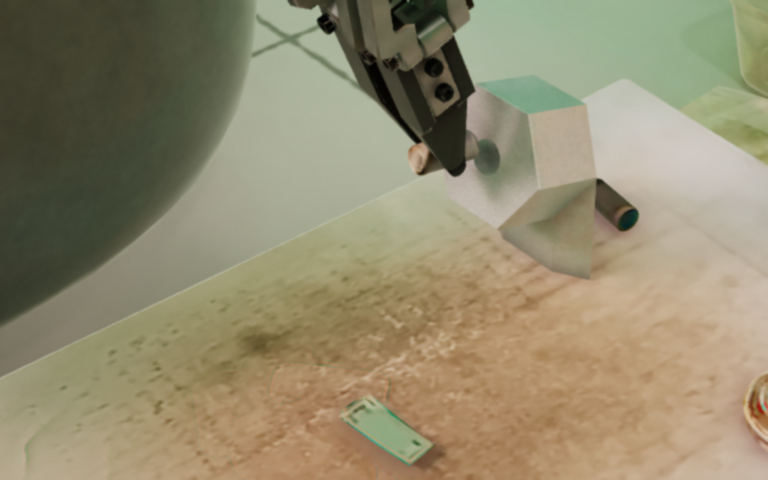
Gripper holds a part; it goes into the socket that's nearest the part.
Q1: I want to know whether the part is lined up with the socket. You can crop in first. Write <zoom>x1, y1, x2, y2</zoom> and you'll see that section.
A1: <zoom>400, 70, 530, 200</zoom>
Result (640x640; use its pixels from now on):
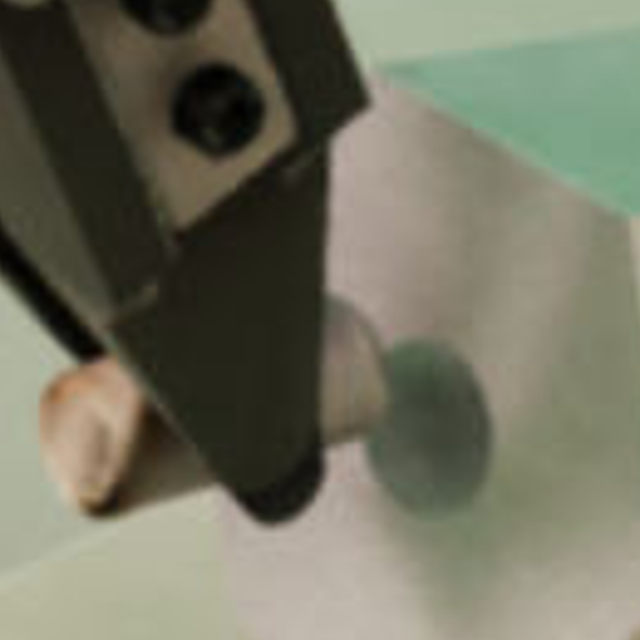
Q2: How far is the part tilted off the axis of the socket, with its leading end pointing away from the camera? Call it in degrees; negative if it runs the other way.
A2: -10
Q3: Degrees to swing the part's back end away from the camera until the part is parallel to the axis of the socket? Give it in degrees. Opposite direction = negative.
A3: -10
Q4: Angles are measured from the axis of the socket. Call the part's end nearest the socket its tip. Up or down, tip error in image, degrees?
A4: Up 6°
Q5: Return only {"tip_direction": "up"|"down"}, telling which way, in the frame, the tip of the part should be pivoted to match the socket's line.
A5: {"tip_direction": "down"}
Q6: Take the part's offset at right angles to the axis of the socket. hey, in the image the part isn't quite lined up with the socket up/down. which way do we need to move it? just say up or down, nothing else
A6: down
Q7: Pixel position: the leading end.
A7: (343, 364)
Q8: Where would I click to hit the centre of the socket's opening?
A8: (426, 429)
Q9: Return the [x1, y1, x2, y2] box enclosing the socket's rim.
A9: [360, 339, 492, 518]
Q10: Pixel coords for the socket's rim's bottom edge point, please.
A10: (442, 519)
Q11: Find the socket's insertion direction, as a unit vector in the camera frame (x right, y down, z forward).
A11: [0.73, -0.16, 0.67]
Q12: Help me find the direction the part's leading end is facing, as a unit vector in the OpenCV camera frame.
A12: [0.81, -0.28, 0.52]
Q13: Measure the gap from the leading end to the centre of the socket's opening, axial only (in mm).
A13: 6.4 mm
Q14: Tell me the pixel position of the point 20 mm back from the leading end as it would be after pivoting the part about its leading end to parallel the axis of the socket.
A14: (117, 405)
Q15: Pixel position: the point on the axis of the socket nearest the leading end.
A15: (355, 442)
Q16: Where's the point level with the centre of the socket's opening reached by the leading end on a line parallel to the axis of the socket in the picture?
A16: (414, 352)
